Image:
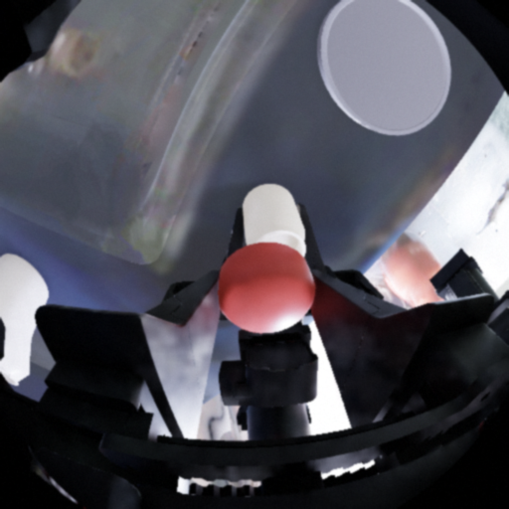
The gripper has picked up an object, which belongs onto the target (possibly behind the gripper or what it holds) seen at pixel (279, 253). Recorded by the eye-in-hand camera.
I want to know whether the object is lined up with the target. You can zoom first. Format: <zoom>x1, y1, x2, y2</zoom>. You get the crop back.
<zoom>130, 110, 330, 310</zoom>
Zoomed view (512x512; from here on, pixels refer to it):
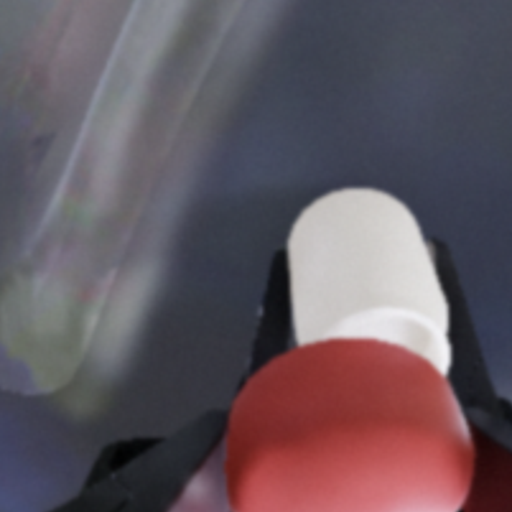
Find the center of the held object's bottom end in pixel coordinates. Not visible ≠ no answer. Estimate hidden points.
(344, 437)
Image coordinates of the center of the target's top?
(381, 366)
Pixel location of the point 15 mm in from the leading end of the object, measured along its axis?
(352, 497)
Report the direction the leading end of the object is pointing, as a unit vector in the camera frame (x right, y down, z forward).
[-0.06, -0.57, 0.82]
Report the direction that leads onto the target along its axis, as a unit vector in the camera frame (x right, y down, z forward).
[-0.06, -0.65, 0.76]
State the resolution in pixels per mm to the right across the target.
4.2
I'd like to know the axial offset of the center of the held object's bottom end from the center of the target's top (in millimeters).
36.6 mm
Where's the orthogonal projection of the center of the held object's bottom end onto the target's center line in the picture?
(406, 485)
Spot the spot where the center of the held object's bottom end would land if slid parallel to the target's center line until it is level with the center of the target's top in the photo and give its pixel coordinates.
(328, 317)
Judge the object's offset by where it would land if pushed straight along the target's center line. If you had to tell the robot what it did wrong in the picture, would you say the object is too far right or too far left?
I'd say it's too far left.
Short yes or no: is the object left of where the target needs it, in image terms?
Yes
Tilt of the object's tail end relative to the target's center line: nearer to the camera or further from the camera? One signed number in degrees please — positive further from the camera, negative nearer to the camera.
-6
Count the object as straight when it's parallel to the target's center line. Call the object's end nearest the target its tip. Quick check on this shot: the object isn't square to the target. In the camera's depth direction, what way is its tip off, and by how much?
Away from the camera, 6°
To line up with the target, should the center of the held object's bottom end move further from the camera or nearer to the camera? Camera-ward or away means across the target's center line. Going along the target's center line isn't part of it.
Further
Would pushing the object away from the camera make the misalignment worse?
No
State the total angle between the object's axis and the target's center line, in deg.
6°
